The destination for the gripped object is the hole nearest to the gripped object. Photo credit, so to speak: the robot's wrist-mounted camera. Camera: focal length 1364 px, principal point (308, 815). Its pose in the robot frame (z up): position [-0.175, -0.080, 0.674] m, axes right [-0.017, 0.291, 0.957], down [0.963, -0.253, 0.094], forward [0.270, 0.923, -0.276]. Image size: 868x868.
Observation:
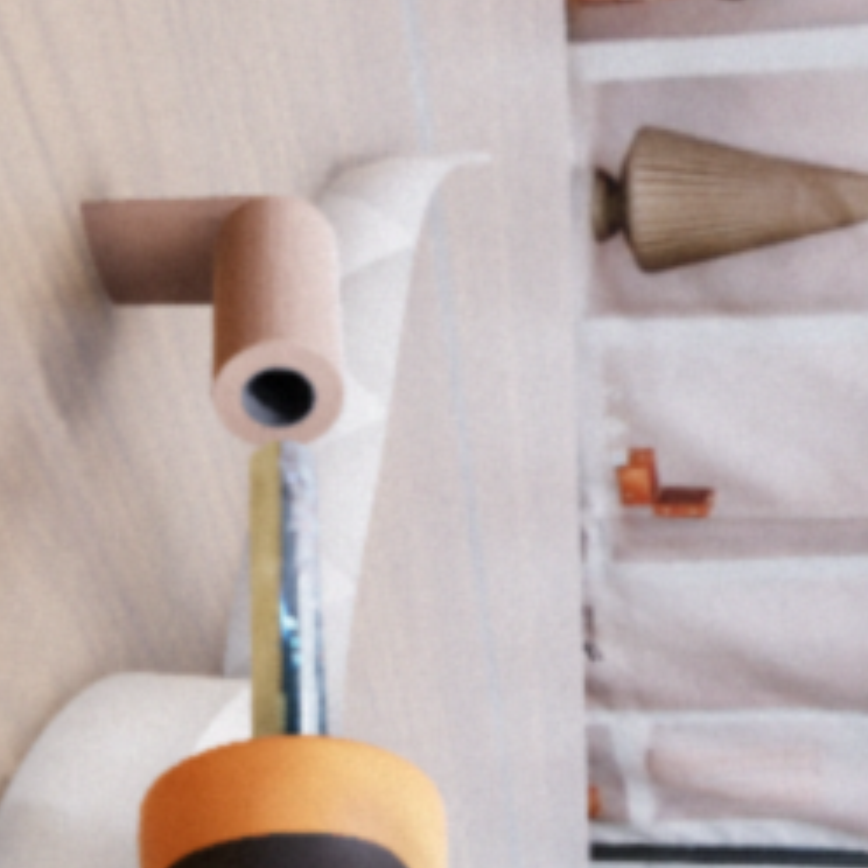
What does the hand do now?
Tilt the gripped object's back end 4° toward the viewer, pivoting on its leading end. Shift the gripped object 0.6 mm toward the viewer. Then guide it straight in.
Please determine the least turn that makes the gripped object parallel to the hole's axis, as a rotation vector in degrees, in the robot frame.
[0, -1, -4]
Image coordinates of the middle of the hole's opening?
(278, 398)
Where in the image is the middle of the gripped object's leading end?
(282, 463)
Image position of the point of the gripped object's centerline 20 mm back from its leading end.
(286, 591)
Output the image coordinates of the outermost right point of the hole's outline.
(314, 397)
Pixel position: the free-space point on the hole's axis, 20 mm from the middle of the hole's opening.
(281, 508)
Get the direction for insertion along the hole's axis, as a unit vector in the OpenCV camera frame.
[-0.03, -0.83, 0.55]
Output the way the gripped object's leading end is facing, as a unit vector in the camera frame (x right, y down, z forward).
[-0.03, -0.87, 0.49]
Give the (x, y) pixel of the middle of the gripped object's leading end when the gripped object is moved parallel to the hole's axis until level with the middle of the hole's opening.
(281, 401)
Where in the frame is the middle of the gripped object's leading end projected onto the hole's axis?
(280, 460)
